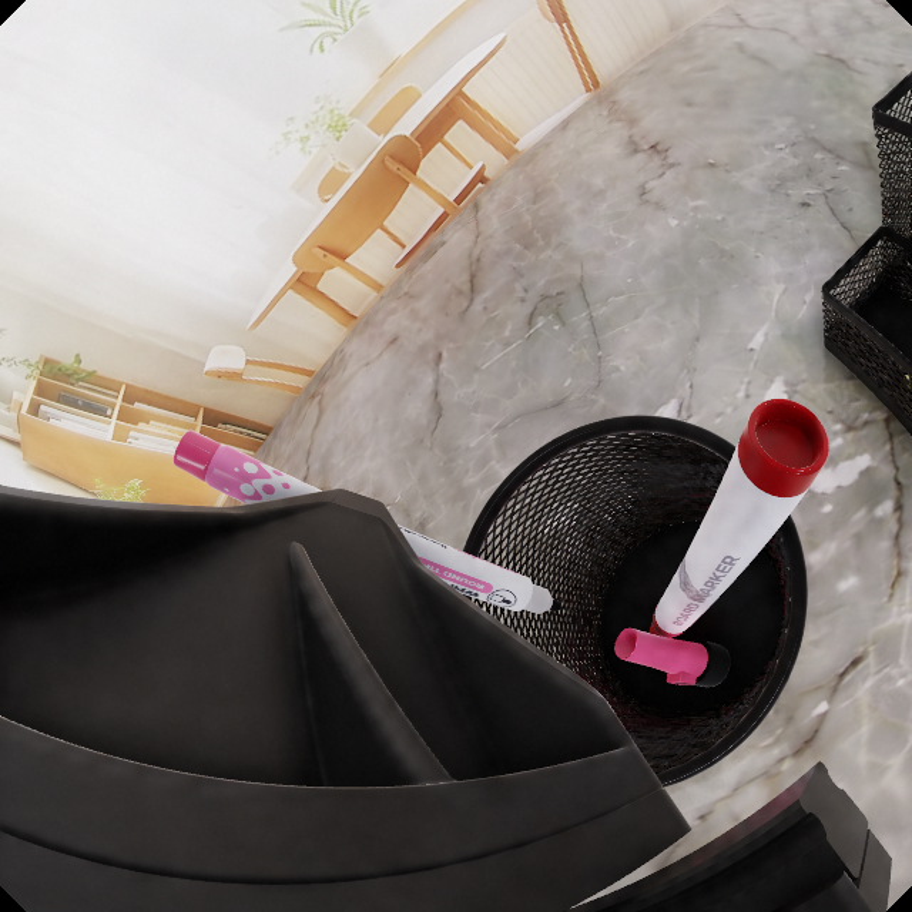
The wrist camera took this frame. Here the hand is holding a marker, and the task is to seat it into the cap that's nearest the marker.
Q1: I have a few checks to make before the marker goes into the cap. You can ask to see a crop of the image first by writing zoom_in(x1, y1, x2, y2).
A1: zoom_in(390, 490, 670, 770)
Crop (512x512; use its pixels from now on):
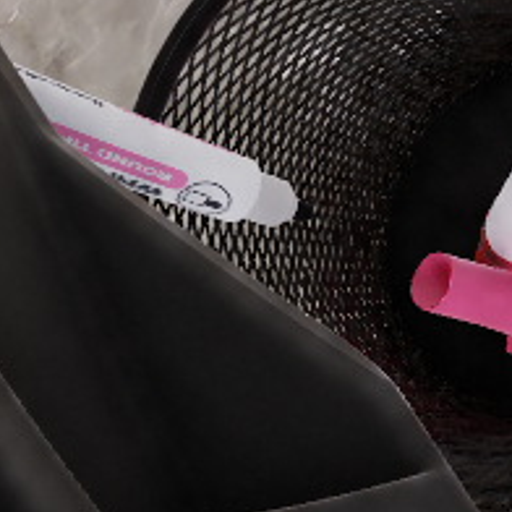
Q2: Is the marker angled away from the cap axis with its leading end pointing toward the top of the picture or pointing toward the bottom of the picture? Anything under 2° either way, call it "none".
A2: none
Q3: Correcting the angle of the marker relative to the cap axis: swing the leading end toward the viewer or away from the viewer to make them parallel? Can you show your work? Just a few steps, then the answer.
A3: If it were straight, the marker would be seen about 58° from end-on
It's seen about 50° from end-on
Its back end leans 58 - 50 = 8° toward the viewer, so its leading end points away from the viewer
Answer: Toward
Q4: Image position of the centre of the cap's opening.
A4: (431, 281)
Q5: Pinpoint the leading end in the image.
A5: (314, 216)
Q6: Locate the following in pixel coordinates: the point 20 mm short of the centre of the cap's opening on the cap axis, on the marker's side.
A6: (343, 255)
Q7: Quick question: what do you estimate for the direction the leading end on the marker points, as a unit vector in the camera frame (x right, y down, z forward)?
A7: [0.85, 0.43, 0.32]
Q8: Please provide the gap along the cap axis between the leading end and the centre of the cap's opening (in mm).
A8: 28.0
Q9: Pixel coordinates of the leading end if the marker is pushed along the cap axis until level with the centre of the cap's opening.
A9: (441, 256)
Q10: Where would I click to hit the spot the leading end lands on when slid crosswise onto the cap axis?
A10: (303, 242)
